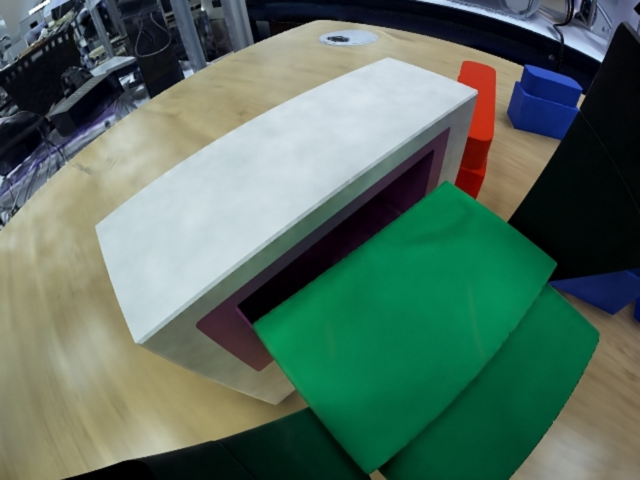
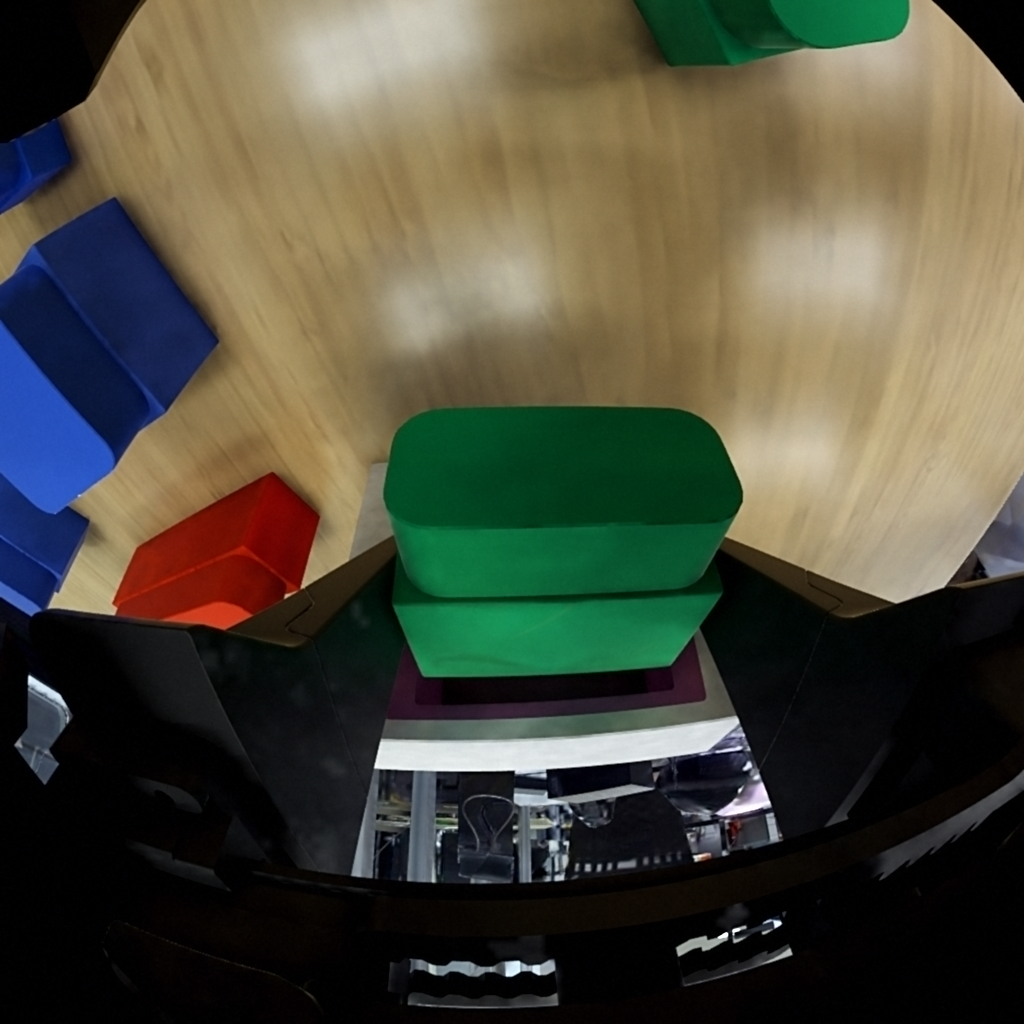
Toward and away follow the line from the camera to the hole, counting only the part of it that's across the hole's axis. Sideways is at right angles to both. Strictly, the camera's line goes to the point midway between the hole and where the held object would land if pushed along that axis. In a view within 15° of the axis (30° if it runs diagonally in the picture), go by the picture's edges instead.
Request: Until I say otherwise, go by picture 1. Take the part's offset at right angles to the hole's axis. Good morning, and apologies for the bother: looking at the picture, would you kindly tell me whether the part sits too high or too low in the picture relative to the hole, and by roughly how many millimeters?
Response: Too low, by 2.7 mm
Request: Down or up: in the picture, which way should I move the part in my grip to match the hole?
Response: up
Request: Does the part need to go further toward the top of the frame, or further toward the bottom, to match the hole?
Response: Further toward the top
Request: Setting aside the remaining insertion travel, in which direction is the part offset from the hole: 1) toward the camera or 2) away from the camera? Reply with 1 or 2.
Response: 2
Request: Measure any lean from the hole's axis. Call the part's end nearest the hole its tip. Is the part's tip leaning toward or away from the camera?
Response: It's leaning away from the camera.
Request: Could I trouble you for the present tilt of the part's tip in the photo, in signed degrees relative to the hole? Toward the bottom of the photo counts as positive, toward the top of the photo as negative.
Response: -4°
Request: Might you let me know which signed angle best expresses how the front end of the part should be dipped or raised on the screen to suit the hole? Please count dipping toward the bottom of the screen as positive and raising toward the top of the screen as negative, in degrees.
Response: +4°
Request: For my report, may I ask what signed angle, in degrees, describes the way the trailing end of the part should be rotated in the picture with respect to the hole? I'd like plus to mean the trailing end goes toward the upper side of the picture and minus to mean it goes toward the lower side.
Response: +4°
